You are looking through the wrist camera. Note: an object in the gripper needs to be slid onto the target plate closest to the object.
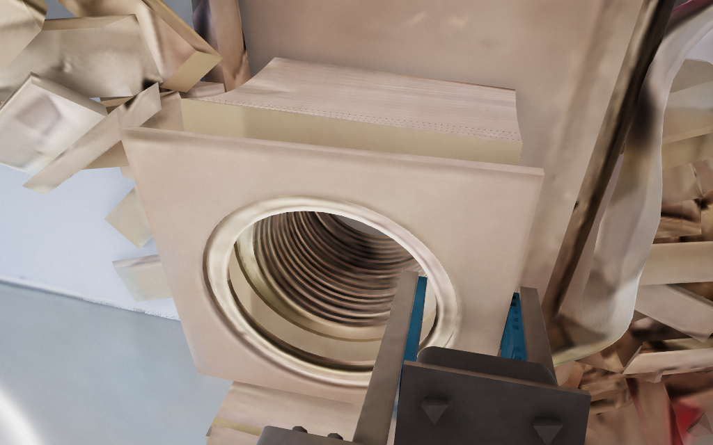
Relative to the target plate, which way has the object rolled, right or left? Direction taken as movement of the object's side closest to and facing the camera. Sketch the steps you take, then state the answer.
Across its leading end, its midline runs from [172, 269] to [505, 319]
Matched to the target plate, that would run from [171, 265] to [503, 323]
So it's rolled about 2° left
Answer: Left

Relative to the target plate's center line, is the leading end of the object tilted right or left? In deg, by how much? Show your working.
Leading end at [329, 293]
10 mm back along its center line: [322, 313]
If it were straight, that would be at [322, 311]
The difference has a component of 1.2 px right
At about 2.87 px/mm, that's 1.2 / 2.87 = 0.4 mm
Its tail end leans asin(0.4 / 10) = 2° that way, so its leading end points left
Answer: 2° left

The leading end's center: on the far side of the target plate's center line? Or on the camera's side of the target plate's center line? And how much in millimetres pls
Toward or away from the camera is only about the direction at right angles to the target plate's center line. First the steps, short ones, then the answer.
Leading end at [329, 293], target plate at [337, 260]
Gap along the axis ≈ 28.2 mm
Pushed straight on, it lands at [347, 249]
Its miss has a component of 14.7 px towards the camera
Scale that way ≈ 1.9 px/mm
Offset = 14.7 / 1.9 = 7.7 mm
Answer: 7.7 mm to the camera's side

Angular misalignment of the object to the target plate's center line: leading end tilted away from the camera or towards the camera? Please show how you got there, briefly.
Leading end at [329, 293]
10 mm back along its center line: [322, 313]
If it were straight, that would be at [322, 311]
The difference has a component of 2.1 px away from the camera
At about 2.06 px/mm, that's 2.1 / 2.06 = 1.0 mm
Its tail end leans asin(1.0 / 10) = 6° that way, so its leading end points towards the camera
Answer: Towards

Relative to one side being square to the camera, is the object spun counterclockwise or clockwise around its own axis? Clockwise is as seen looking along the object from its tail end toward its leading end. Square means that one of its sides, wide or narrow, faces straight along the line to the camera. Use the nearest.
Counterclockwise

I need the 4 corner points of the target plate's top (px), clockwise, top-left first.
[178, 97], [524, 143], [464, 391], [212, 338]

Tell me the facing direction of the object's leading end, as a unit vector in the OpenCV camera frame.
[0.21, -0.62, 0.76]
